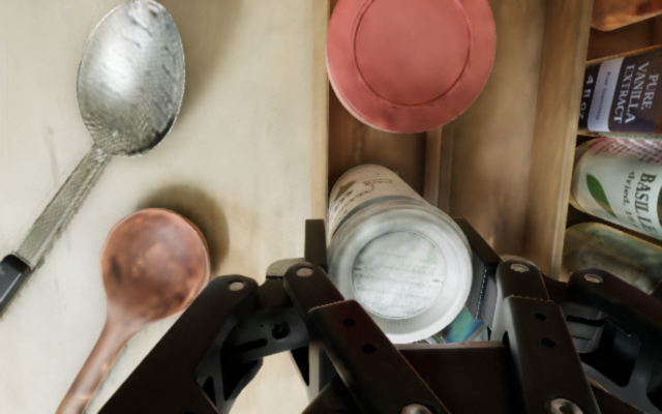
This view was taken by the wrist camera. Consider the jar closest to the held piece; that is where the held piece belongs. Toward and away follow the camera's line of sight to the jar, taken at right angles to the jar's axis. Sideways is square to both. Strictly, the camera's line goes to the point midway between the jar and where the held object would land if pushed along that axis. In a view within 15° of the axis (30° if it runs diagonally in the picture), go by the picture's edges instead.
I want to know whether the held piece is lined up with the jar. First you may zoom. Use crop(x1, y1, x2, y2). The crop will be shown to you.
crop(210, 140, 480, 410)
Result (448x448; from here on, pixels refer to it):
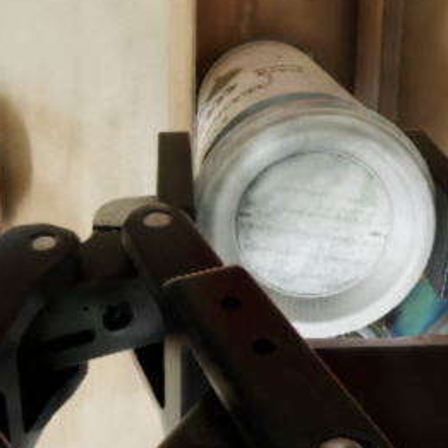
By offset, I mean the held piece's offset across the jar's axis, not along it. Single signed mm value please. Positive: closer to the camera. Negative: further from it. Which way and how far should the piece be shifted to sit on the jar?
-2.1
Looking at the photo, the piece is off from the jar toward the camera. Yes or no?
Yes
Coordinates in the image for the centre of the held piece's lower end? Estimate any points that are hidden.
(311, 219)
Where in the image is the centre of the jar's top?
(302, 198)
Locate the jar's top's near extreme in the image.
(261, 100)
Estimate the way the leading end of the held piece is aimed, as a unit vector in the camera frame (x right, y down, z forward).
[-0.03, -0.26, 0.96]
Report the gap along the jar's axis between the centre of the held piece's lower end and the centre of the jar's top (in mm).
19.0 mm
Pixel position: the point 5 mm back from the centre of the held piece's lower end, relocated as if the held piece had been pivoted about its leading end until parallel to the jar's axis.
(314, 228)
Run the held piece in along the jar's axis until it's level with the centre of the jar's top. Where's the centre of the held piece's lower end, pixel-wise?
(299, 190)
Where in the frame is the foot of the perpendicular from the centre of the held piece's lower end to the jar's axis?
(315, 228)
